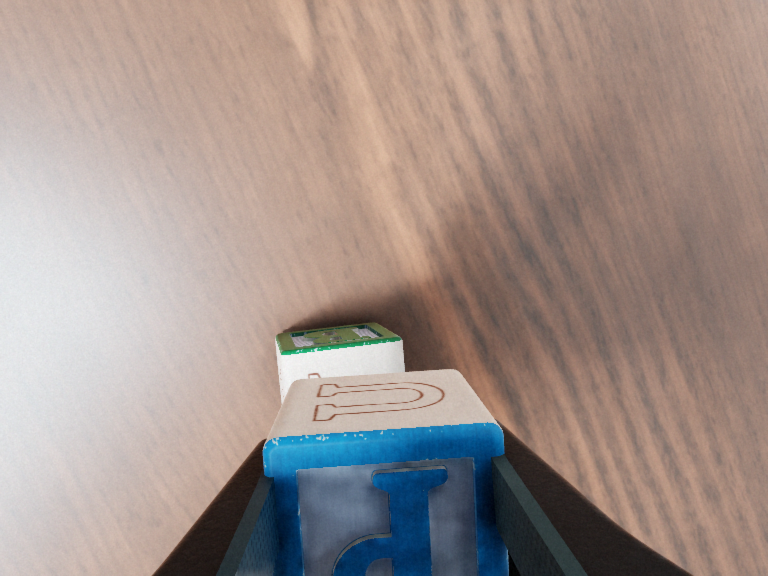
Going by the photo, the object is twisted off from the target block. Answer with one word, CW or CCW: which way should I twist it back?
CCW
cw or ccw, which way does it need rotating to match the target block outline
ccw
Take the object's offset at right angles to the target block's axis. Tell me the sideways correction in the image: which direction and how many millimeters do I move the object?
Right, 1.4 mm
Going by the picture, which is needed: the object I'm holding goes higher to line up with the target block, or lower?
lower
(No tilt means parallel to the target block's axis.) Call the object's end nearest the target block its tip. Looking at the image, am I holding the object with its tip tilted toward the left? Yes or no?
No
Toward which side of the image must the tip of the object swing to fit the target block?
Left
